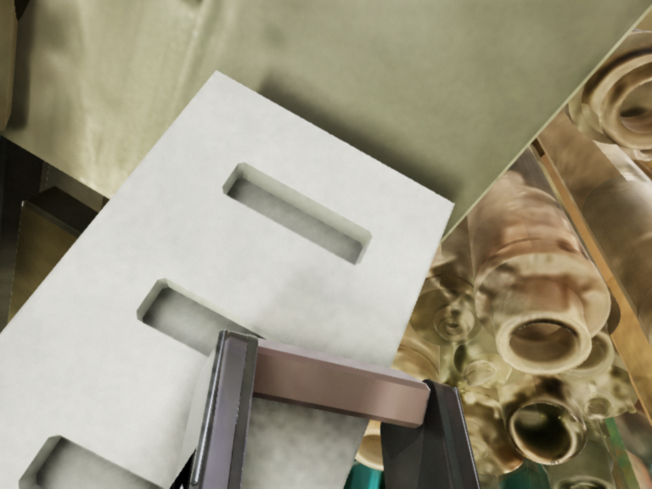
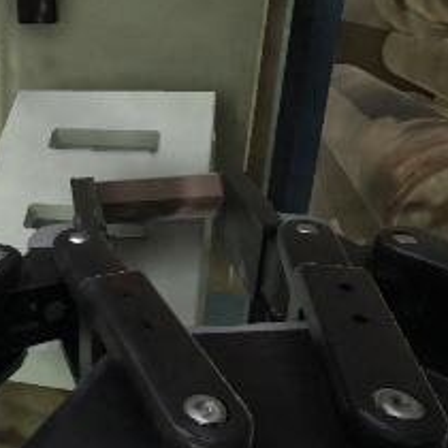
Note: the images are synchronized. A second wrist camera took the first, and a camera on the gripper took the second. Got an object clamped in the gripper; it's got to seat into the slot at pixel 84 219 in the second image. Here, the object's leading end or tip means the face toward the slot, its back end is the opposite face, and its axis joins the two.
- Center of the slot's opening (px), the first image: [226, 338]
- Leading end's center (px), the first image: [323, 373]
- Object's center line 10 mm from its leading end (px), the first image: [338, 385]
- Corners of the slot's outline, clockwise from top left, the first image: [160, 275], [315, 358], [294, 402], [131, 316]
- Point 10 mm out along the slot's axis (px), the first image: [227, 331]
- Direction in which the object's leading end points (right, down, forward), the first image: [-0.30, 0.04, 0.95]
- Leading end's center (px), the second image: [153, 208]
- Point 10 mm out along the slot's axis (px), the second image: [79, 200]
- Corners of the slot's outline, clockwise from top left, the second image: [29, 202], [148, 210], [144, 238], [21, 228]
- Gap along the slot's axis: 5.0 mm
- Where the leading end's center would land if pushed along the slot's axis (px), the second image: [154, 218]
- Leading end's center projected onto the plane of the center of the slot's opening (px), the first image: [318, 374]
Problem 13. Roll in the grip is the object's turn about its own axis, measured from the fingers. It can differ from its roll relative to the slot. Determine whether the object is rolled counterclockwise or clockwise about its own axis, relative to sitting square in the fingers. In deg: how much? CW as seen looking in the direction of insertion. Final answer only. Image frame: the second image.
Counterclockwise, 2 deg
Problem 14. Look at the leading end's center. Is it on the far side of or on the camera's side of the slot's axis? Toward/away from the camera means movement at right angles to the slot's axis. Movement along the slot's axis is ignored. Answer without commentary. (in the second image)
Camera's side
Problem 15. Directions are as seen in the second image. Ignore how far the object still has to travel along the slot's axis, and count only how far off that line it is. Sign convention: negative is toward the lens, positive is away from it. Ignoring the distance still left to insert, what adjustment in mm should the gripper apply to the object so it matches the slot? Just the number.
4.1
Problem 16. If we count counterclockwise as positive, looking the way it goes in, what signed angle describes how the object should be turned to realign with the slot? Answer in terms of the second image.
-15°
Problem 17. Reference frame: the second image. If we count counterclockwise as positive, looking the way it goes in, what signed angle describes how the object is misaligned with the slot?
15°
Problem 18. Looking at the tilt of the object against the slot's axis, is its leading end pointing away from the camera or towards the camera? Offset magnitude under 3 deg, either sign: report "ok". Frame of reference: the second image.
Away
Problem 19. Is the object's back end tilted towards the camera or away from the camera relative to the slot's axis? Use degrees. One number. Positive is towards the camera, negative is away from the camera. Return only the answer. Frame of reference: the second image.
16
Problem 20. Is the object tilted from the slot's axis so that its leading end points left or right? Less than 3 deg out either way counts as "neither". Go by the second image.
Left
